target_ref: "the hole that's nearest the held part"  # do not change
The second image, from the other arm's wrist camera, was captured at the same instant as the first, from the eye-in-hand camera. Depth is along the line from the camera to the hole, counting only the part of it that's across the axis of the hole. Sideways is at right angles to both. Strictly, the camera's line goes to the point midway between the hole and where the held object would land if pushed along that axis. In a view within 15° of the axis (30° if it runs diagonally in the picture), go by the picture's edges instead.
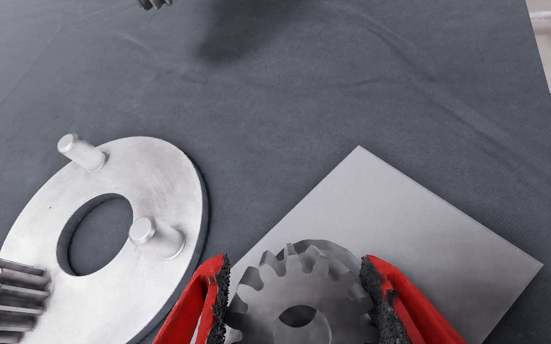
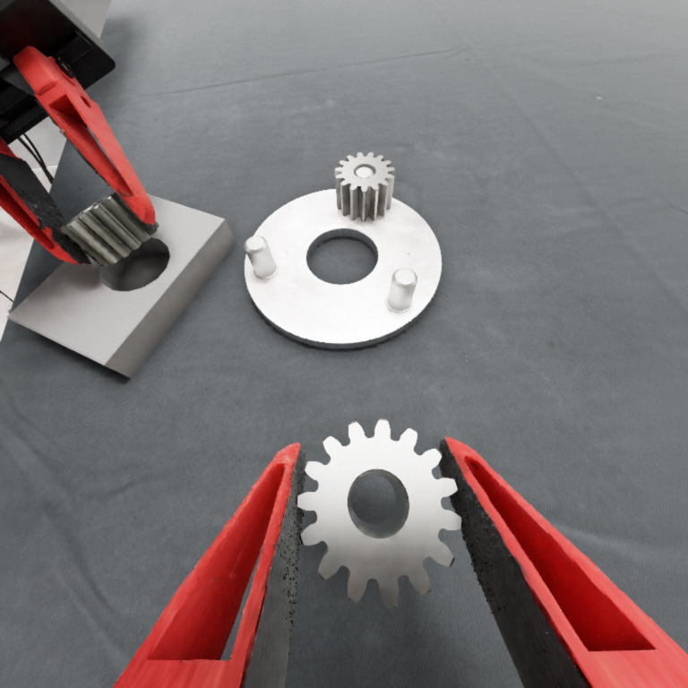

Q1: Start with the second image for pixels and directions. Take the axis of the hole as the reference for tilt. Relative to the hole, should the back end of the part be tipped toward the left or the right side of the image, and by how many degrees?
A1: Toward the right side, 4 degrees
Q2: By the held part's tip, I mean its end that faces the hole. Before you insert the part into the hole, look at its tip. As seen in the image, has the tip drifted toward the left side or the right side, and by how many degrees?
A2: The right side, 4 degrees
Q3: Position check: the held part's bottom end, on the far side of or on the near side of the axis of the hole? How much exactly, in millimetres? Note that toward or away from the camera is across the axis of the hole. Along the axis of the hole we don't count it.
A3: 2 mm to the far side
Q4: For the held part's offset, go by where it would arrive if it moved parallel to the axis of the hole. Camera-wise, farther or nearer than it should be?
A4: Farther
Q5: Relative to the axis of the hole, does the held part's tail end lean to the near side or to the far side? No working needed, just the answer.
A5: Far side
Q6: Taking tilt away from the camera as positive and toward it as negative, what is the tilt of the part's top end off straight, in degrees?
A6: +27°
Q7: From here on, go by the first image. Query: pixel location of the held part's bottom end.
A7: [295, 304]
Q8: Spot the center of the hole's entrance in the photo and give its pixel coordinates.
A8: [313, 296]
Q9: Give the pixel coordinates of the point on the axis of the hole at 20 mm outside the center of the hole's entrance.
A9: [304, 288]
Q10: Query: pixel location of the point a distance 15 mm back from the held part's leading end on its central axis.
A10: [299, 320]
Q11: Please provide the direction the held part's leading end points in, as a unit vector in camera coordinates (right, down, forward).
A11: [0.01, 0.13, 0.99]
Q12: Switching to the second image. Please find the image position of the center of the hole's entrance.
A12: [135, 262]
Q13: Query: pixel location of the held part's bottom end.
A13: [131, 245]
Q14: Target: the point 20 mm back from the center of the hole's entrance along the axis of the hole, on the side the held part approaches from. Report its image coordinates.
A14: [112, 240]
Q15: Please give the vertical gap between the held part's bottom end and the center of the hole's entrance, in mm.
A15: 10
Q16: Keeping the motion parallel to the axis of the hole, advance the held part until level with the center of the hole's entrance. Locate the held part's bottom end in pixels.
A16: [141, 256]
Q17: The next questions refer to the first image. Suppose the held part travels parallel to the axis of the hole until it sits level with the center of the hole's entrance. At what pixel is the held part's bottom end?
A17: [301, 307]
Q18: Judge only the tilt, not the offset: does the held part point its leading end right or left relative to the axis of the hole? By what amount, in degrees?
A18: 13° left
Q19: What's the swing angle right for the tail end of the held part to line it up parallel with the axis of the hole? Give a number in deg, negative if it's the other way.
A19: -13
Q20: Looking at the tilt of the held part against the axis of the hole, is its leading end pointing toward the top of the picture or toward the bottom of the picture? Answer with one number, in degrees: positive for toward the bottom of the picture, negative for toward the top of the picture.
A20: -23
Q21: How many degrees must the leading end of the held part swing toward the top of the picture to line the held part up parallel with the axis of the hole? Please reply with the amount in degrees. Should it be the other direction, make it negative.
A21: -23
